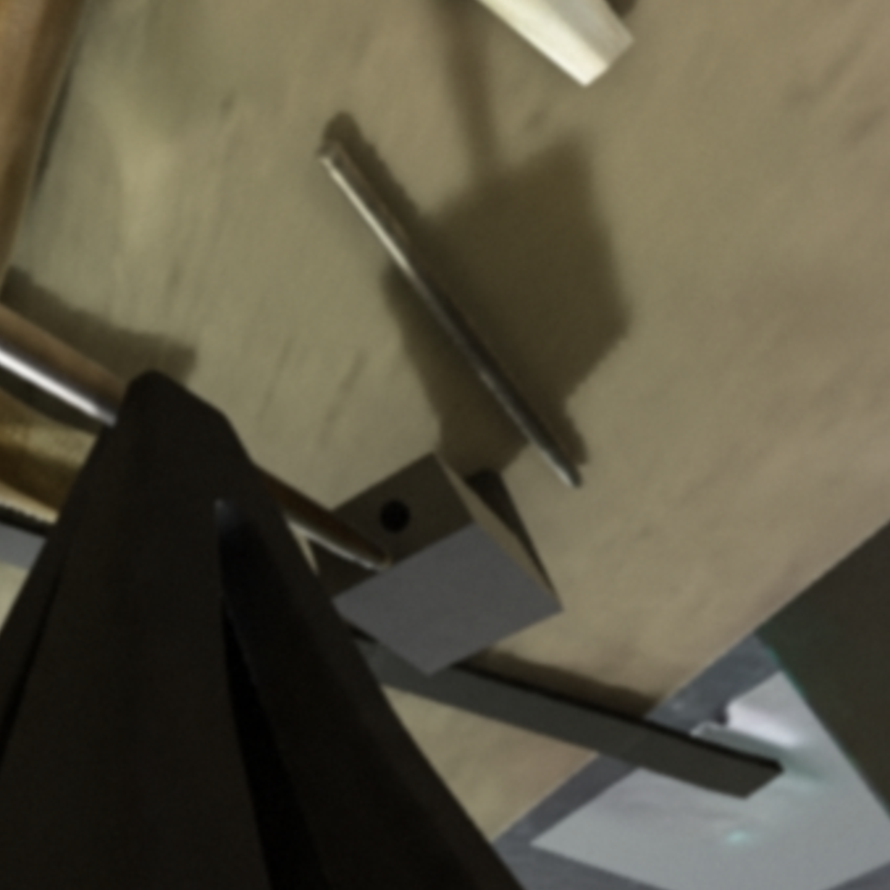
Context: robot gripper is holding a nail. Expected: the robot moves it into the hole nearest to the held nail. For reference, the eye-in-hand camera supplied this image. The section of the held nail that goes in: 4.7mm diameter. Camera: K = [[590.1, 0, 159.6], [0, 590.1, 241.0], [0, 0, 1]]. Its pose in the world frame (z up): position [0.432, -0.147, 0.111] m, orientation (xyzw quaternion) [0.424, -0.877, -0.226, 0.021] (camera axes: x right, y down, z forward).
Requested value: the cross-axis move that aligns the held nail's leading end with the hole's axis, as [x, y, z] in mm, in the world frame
[1.3, -4.1, -6.1]
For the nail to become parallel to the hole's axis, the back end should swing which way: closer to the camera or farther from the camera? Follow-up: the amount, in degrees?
Farther, 5°
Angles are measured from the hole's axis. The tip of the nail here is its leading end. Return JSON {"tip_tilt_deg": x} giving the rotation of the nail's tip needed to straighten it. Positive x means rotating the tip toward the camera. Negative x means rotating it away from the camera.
{"tip_tilt_deg": 5}
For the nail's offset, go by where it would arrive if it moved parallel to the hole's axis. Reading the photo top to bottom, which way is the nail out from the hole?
Toward the bottom
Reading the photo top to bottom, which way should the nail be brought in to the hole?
Toward the top
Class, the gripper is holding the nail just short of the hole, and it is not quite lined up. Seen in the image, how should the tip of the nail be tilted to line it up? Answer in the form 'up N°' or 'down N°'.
down 4°
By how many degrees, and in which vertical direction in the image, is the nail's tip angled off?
4° up
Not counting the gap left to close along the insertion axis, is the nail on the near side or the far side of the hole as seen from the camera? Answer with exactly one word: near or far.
near
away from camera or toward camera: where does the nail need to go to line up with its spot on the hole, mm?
away from camera, 3.1 mm
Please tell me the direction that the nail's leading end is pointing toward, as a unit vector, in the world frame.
[-0.94, -0.01, -0.33]
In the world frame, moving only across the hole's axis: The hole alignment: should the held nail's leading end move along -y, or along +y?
-y
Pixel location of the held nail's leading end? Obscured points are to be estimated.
x=380, y=558
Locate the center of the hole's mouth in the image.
x=394, y=515
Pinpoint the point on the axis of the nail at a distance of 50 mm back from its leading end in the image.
x=182, y=441
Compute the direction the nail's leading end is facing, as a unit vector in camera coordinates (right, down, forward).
[0.66, 0.55, 0.50]
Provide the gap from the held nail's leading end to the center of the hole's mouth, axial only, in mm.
1.0 mm
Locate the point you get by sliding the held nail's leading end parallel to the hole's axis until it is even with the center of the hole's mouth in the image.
x=383, y=561
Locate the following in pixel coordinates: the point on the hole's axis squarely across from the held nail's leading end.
x=391, y=513
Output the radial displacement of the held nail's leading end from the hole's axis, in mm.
7.5 mm
